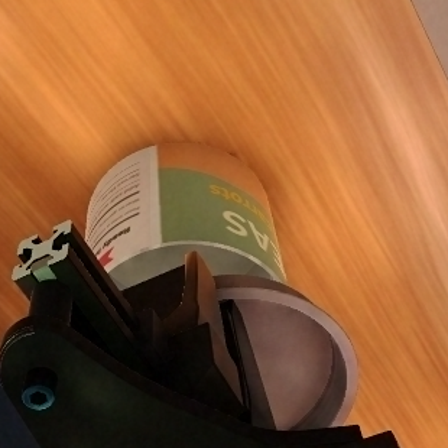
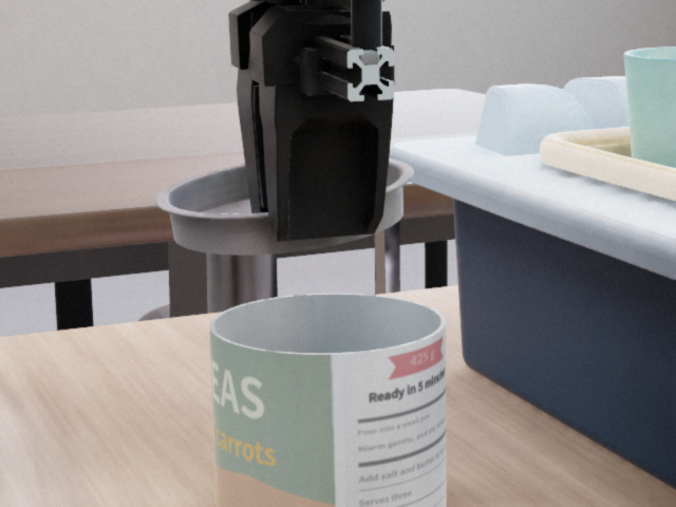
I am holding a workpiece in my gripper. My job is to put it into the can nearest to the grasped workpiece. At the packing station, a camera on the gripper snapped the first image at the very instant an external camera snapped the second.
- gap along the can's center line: 28.8 mm
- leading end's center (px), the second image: [289, 223]
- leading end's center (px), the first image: [220, 370]

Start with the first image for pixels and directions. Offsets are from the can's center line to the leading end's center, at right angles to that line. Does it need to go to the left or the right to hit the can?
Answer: left

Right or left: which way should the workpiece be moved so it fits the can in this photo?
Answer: left
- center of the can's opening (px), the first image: [186, 328]

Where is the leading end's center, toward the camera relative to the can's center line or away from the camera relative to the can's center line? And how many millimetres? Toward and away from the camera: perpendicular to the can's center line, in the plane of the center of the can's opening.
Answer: toward, 10.5 mm

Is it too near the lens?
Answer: Yes

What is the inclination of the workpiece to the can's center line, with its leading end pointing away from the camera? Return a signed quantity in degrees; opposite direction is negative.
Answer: 3

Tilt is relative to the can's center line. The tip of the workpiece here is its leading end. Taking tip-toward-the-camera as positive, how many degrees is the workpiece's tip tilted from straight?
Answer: -3 degrees
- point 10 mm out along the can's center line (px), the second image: [326, 285]
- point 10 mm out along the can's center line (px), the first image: [187, 352]
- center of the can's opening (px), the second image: [327, 321]
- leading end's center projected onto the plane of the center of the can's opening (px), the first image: [212, 298]
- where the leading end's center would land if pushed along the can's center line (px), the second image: [292, 331]

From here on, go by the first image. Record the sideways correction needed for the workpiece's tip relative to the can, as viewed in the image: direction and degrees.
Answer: Right, 5°

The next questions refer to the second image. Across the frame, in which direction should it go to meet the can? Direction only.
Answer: right

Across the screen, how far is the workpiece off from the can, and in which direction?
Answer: 9.4 mm to the left

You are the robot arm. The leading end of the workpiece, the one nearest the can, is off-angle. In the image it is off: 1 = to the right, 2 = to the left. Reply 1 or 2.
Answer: 1

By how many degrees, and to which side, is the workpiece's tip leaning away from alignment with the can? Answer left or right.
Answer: 5 degrees, right
